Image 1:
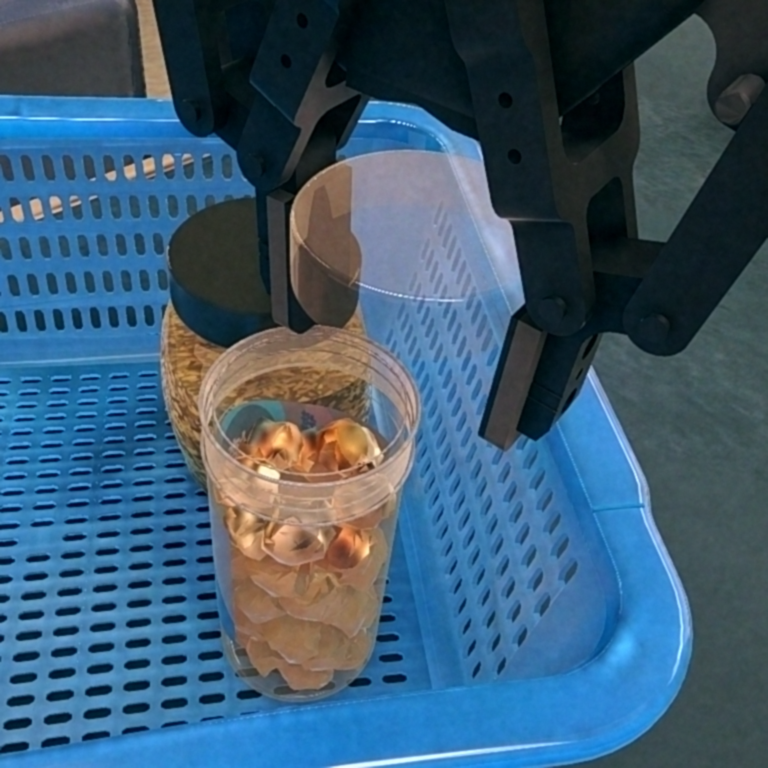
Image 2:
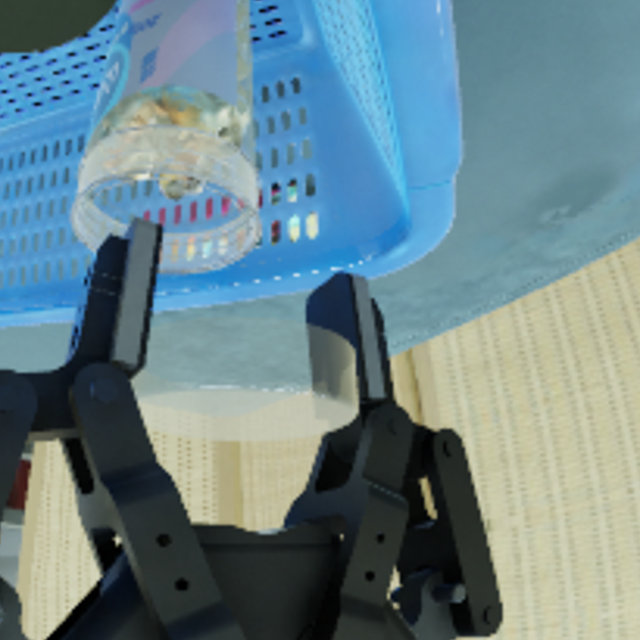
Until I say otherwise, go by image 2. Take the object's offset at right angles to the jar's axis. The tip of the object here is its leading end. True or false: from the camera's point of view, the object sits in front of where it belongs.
True
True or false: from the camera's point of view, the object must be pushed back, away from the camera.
True
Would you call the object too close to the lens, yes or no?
Yes
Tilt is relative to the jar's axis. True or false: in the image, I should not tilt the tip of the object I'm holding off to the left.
False
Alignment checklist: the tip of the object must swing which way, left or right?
left
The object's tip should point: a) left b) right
a
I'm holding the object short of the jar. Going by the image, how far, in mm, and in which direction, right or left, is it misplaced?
20.8 mm, right
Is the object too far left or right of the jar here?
right
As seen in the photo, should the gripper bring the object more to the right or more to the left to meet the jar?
It should bring it more to the left.
